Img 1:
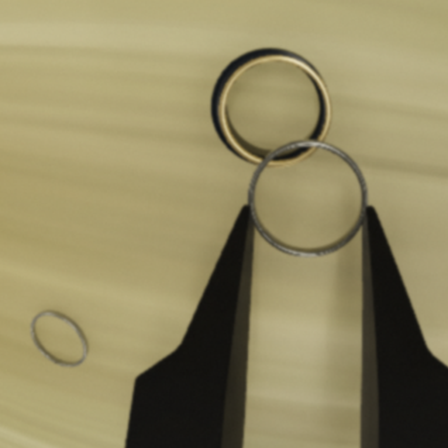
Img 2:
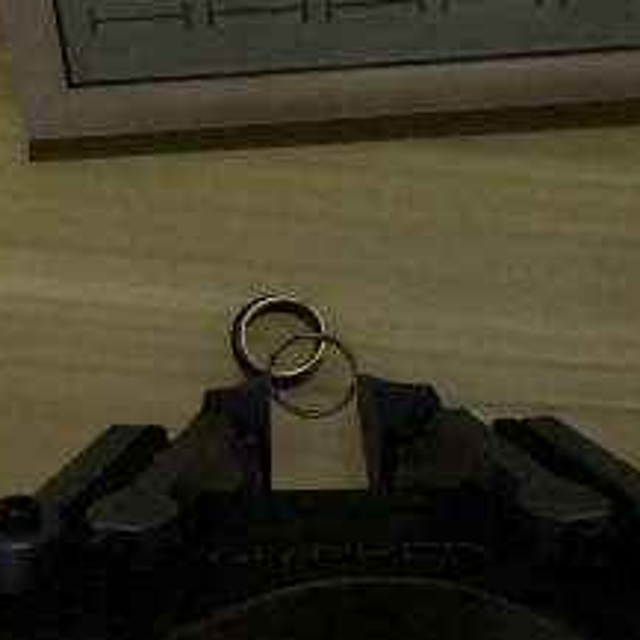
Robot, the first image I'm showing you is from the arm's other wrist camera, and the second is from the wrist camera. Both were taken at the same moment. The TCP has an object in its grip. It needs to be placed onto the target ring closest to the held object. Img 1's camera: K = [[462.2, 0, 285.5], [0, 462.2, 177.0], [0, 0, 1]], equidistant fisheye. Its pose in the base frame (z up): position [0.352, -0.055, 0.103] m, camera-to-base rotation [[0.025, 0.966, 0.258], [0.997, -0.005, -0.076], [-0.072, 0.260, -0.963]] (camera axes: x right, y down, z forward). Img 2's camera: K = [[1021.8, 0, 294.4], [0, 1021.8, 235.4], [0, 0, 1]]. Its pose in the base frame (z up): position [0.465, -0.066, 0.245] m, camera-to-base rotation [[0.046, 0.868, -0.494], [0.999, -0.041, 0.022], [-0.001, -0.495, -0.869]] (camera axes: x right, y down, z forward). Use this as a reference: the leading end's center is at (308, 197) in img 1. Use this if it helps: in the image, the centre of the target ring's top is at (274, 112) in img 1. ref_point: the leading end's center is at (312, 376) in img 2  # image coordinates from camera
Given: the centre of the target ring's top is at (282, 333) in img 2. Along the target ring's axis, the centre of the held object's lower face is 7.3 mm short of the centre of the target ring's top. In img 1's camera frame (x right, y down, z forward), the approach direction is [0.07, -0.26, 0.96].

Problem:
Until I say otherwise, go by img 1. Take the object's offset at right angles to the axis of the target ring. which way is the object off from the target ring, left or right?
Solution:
right
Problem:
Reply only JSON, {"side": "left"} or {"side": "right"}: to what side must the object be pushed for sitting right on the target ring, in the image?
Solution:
{"side": "left"}
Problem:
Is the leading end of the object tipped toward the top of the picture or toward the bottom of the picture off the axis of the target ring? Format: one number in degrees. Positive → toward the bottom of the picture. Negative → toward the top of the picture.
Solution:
3
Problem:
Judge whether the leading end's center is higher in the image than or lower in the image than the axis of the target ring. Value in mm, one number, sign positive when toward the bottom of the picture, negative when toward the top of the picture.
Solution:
14.2
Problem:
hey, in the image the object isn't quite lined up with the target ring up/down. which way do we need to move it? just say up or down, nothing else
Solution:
up
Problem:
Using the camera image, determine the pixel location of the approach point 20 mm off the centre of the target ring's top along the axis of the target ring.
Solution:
(261, 129)
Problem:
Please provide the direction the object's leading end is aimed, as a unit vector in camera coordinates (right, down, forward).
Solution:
[0.06, -0.21, 0.98]
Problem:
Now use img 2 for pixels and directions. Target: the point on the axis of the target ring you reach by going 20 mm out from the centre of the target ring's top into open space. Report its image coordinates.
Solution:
(281, 297)
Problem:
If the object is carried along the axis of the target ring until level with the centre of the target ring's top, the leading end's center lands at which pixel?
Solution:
(311, 388)
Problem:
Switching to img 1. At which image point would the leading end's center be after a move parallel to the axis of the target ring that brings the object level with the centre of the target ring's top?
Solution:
(309, 186)
